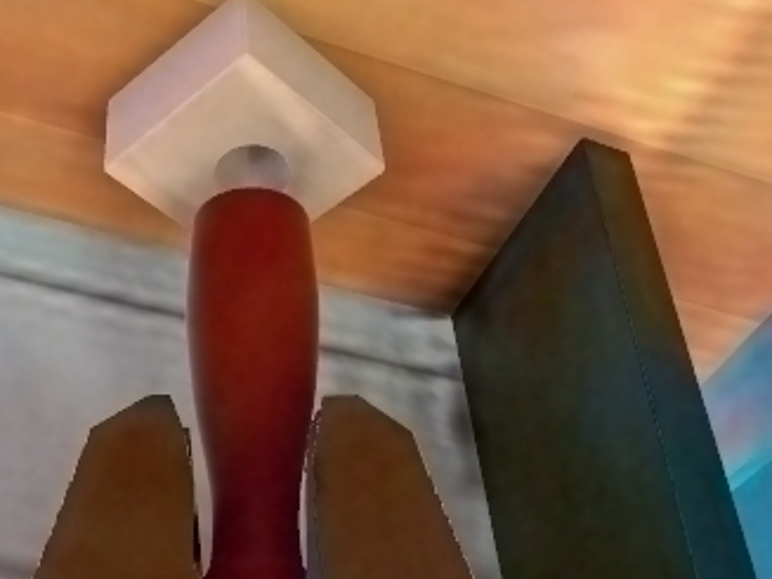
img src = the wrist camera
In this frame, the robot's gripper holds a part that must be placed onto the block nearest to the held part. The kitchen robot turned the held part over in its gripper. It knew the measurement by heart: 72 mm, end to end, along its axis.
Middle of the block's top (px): (245, 171)
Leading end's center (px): (251, 224)
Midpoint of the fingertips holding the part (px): (254, 468)
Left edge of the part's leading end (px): (191, 226)
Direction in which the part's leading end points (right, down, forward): [-0.01, -0.79, 0.62]
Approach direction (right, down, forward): [-0.04, -0.71, 0.71]
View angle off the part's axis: 51°
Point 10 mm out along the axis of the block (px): (248, 218)
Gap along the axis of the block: 6.6 mm
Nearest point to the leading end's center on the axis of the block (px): (247, 202)
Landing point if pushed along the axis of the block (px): (249, 193)
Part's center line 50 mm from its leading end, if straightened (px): (267, 518)

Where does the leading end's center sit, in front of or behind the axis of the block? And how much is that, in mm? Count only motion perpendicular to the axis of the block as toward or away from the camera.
Behind, 4.4 mm

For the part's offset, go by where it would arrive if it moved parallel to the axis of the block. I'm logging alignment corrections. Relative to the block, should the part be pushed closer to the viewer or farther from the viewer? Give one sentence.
It should be pushed closer to the viewer.

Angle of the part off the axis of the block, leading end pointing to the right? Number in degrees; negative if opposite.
2

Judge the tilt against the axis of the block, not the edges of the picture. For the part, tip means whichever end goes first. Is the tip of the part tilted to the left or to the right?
The tip is tilted to the right.

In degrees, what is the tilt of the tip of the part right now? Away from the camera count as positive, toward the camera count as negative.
-7°

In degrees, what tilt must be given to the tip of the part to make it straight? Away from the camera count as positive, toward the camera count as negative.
+7°
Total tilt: 7°
